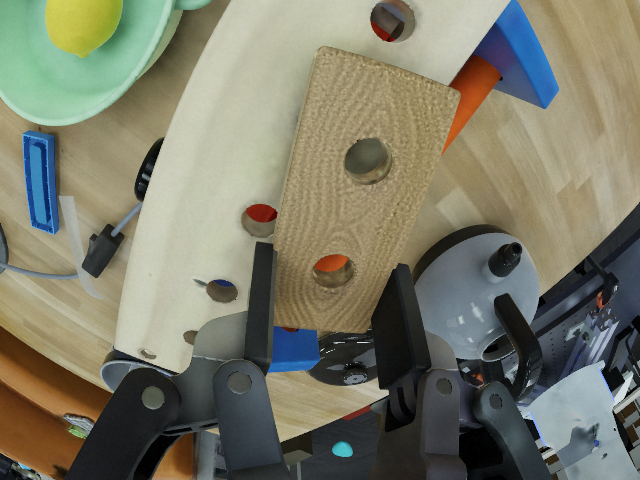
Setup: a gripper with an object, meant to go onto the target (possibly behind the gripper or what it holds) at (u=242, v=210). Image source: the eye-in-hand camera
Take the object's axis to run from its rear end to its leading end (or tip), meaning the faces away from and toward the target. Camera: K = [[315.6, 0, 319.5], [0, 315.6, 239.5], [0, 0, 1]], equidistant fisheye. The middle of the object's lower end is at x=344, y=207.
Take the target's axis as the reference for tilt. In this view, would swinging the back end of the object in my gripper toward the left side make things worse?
No

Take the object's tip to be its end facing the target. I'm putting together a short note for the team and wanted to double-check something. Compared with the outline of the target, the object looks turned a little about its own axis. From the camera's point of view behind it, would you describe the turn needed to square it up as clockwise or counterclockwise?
Clockwise

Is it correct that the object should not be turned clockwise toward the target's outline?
No

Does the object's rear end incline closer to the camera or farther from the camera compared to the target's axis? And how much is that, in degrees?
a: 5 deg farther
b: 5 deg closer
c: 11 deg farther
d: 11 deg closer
b

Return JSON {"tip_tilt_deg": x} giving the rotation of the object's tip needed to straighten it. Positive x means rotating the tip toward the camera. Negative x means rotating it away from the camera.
{"tip_tilt_deg": 5}

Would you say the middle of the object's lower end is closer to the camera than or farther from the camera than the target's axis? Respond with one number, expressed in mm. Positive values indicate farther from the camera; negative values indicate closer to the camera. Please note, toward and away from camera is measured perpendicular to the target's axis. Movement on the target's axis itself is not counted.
-7

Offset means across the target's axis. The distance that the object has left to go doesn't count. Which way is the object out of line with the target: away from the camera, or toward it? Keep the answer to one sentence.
It is out of line toward the camera.
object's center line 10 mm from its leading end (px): x=350, y=221
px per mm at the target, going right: 2.8
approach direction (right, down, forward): [-0.08, -0.58, 0.81]
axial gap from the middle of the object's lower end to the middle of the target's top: 11 mm
